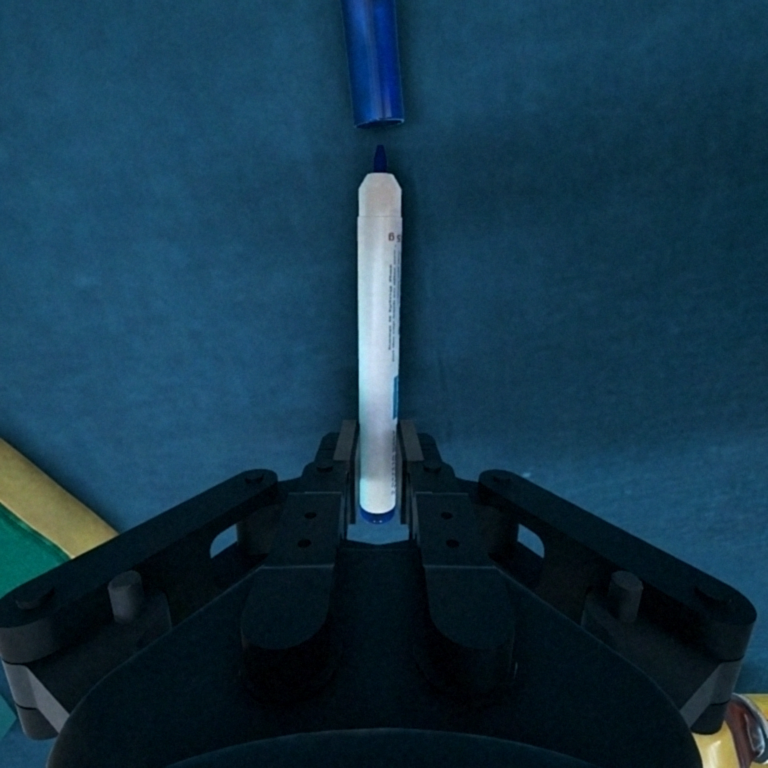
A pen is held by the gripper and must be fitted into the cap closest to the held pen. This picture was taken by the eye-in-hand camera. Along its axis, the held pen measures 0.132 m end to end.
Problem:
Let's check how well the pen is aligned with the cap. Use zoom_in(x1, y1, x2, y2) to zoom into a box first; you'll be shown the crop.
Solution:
zoom_in(290, 90, 450, 250)
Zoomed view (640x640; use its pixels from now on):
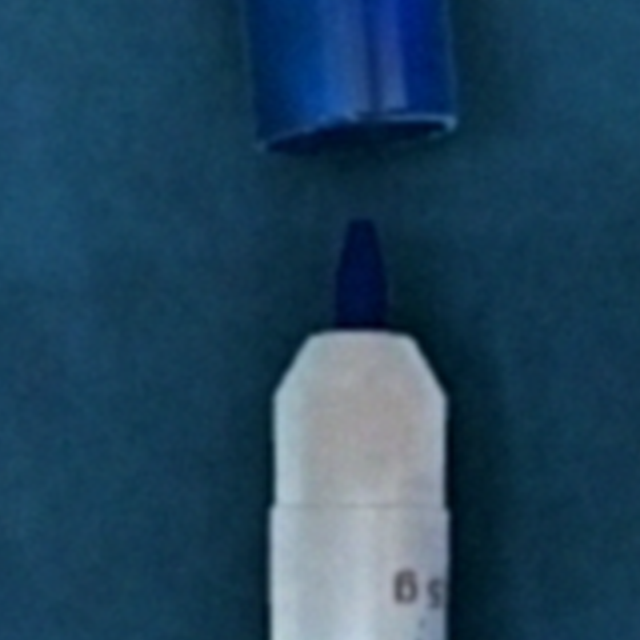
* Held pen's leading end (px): (361, 222)
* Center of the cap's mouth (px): (356, 137)
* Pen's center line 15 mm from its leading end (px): (359, 439)
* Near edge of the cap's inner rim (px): (354, 123)
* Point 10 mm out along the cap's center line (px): (370, 289)
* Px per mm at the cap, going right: 13.5
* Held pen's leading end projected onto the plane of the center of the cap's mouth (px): (353, 137)
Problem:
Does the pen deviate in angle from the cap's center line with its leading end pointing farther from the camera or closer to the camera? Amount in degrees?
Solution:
6.8° farther
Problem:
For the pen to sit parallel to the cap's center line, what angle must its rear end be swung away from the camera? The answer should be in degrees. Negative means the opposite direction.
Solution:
6.8
